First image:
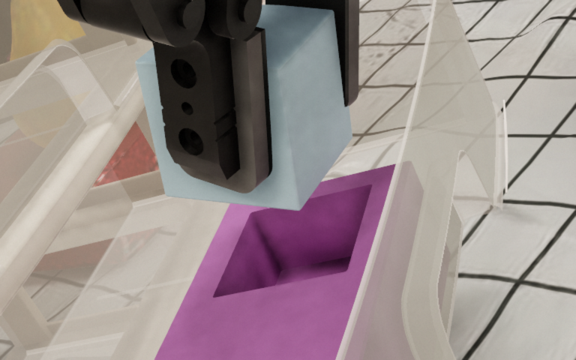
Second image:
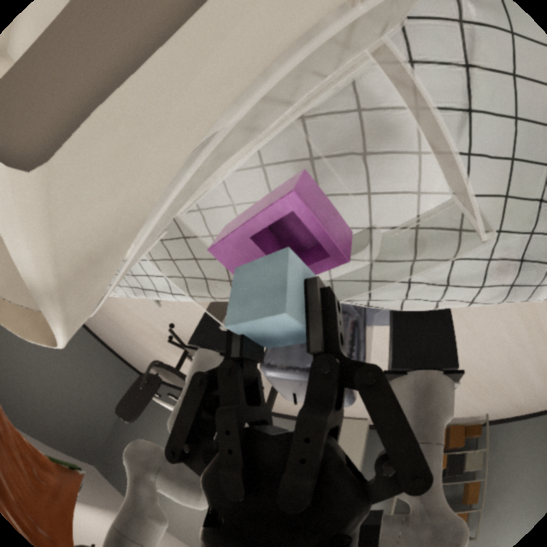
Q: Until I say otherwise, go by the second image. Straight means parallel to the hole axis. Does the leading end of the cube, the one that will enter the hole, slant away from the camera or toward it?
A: toward
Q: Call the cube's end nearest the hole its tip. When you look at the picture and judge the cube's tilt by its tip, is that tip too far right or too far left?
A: The tip is too far left.
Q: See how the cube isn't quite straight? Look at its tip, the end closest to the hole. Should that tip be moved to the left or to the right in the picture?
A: Right
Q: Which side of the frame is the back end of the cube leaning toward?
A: Right
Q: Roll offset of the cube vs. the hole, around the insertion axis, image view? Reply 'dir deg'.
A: cw 9
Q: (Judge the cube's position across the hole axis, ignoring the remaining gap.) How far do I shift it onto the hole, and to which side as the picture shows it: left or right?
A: 1 mm to the left
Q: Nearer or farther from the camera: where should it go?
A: nearer
